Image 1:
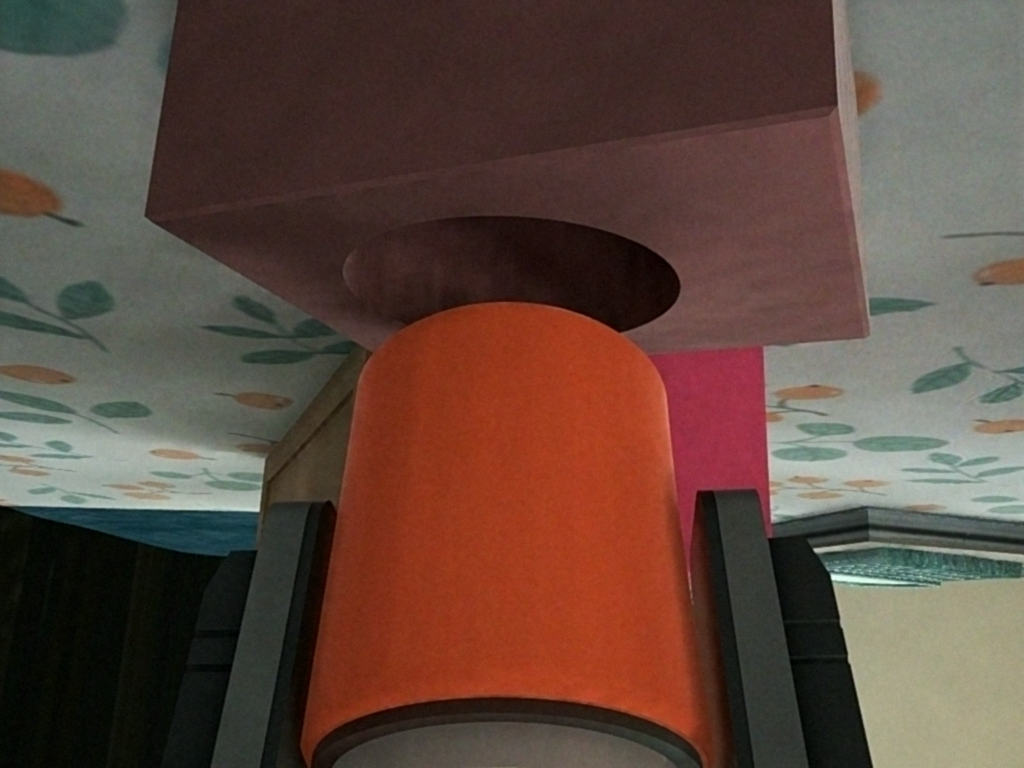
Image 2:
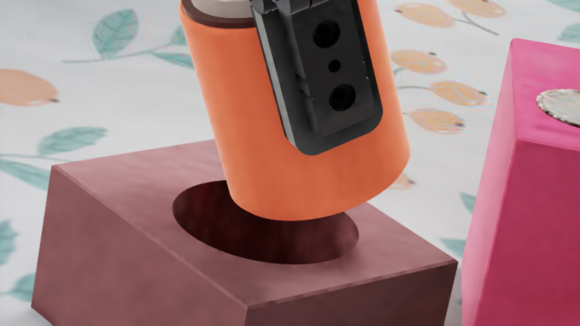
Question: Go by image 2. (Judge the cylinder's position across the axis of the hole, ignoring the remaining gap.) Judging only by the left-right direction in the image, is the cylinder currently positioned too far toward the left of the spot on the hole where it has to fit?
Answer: No

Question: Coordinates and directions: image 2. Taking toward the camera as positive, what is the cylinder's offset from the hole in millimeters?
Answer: -5.0 mm

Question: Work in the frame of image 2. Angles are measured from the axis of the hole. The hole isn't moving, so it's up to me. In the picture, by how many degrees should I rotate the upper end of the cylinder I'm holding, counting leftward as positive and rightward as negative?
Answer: -21.9°

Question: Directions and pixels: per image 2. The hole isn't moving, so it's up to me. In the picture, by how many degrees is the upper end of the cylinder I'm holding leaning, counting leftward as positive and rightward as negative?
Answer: 21.9°

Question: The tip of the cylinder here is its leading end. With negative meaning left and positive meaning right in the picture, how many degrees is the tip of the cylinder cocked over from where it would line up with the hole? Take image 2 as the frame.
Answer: 21.9°

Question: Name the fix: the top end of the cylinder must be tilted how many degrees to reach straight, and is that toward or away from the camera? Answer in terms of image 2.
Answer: 8.4 degrees away from the camera

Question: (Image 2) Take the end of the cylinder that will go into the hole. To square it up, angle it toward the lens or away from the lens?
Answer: Toward the lens

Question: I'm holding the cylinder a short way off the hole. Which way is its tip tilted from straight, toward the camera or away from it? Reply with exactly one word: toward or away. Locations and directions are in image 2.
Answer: away
